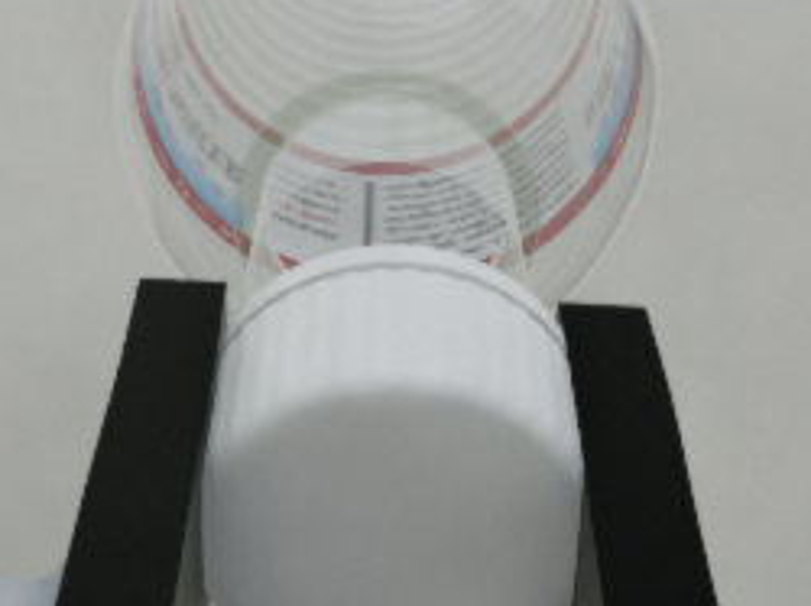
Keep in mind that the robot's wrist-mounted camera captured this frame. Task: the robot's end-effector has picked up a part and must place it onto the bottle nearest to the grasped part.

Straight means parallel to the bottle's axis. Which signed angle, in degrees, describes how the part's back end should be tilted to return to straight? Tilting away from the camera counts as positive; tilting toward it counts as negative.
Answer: -6°

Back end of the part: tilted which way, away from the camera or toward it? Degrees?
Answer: Away from the camera, 6°

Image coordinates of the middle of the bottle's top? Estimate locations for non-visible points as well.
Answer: [386, 218]

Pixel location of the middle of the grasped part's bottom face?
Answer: [393, 401]

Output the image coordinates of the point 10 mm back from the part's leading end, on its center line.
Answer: [392, 496]

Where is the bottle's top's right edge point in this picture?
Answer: [542, 219]

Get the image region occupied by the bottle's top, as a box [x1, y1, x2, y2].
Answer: [233, 73, 540, 353]

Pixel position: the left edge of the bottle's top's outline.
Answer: [230, 217]

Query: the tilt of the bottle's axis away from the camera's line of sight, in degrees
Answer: 27°

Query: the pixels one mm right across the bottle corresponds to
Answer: 10.5

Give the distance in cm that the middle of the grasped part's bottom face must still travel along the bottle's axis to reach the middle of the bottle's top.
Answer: 2.98 cm

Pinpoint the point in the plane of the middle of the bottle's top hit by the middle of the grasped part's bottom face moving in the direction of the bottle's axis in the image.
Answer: [393, 220]

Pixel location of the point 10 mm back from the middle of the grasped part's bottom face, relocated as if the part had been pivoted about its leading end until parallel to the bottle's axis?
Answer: [393, 484]

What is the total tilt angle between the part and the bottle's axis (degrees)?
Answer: 6°
